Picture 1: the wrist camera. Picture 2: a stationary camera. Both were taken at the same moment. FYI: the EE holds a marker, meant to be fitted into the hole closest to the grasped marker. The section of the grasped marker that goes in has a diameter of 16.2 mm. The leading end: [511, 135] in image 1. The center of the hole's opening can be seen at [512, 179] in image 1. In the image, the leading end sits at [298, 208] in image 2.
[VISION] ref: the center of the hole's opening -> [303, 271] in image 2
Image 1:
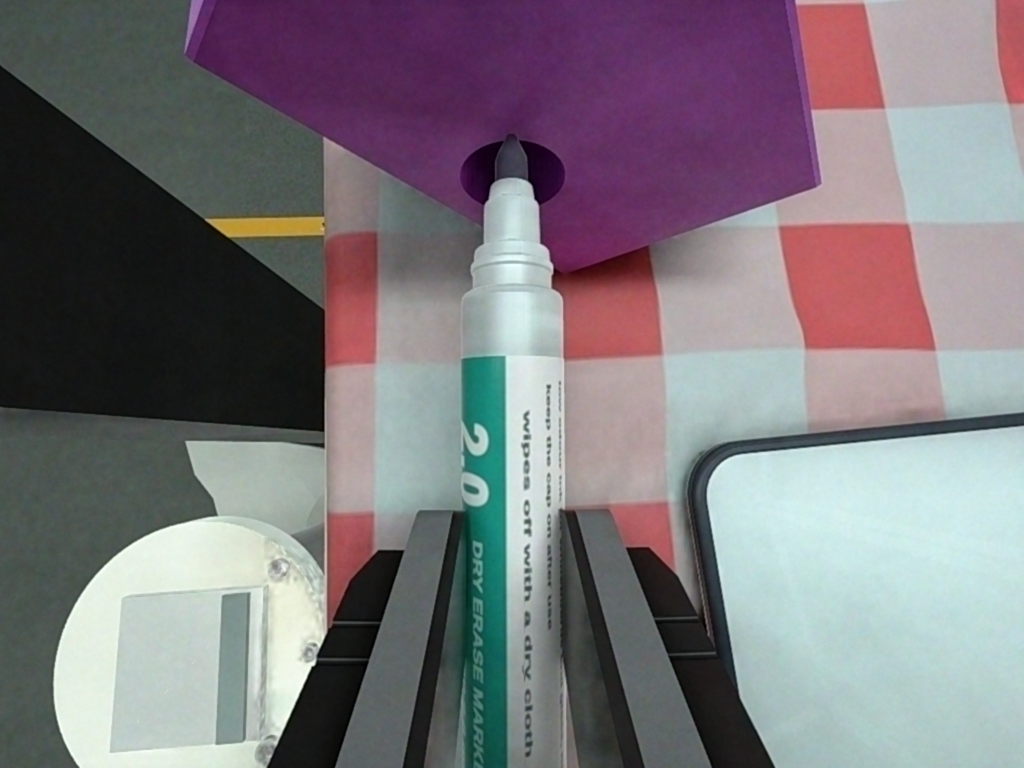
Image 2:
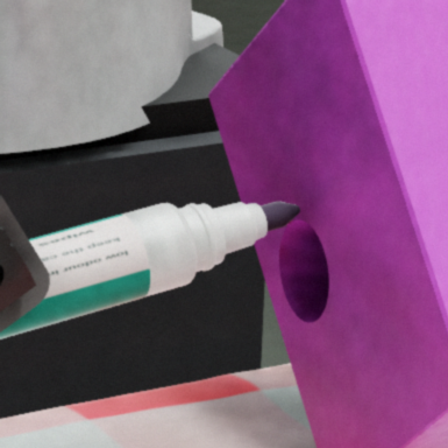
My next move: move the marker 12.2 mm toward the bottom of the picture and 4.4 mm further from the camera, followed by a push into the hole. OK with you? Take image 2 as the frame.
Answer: No. Tilt the marker's rear end 8° toward the top of the picture and 3° nearer to the camera, pivoting on its leading end. Then make that move, and slide it straight in.
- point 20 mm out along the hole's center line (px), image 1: [513, 277]
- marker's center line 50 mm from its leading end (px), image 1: [512, 446]
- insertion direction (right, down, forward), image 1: [-0.01, -0.99, 0.15]
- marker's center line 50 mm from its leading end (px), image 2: [64, 275]
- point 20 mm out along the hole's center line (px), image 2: [212, 284]
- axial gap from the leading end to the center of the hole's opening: 1.5 mm
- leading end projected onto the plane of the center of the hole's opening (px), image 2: [305, 208]
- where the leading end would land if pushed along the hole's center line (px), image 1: [511, 126]
